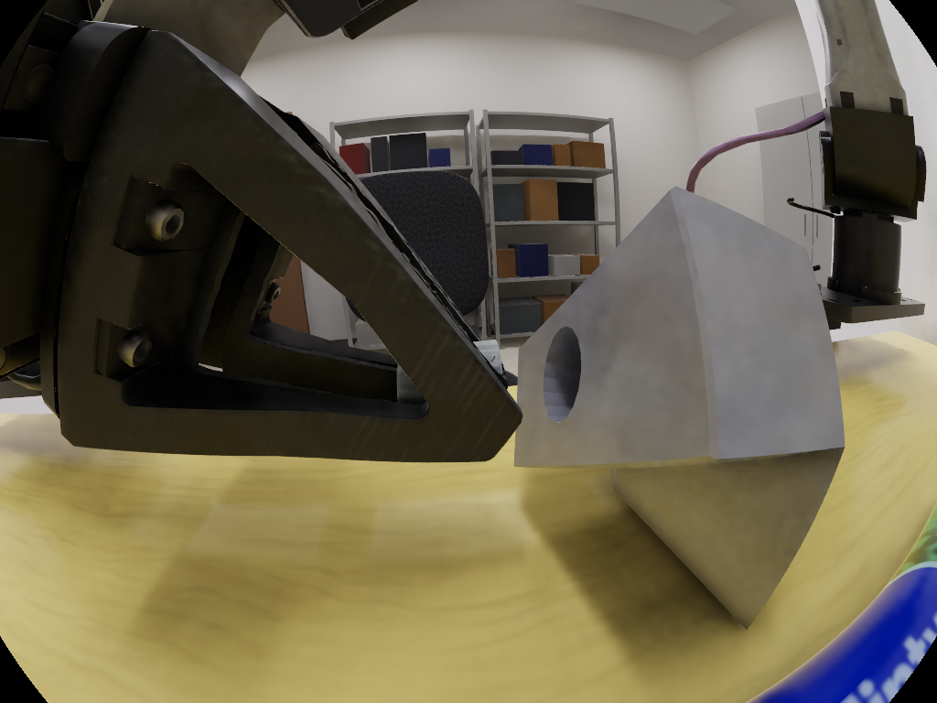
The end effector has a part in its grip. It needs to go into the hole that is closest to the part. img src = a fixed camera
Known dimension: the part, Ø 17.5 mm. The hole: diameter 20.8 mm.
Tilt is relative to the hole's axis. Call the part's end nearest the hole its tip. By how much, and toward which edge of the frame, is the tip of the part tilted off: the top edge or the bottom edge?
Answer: 8° toward the top edge

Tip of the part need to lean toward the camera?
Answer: No

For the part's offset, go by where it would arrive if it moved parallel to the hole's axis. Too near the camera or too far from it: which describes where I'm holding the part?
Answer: Too near the camera.
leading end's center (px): (498, 383)
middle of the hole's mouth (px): (560, 374)
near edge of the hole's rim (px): (580, 375)
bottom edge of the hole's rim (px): (554, 422)
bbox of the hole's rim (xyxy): [543, 326, 580, 422]
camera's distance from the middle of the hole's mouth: 8.2 cm
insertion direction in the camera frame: [0.98, 0.11, 0.14]
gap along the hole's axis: 14 mm
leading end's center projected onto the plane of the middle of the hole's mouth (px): (562, 389)
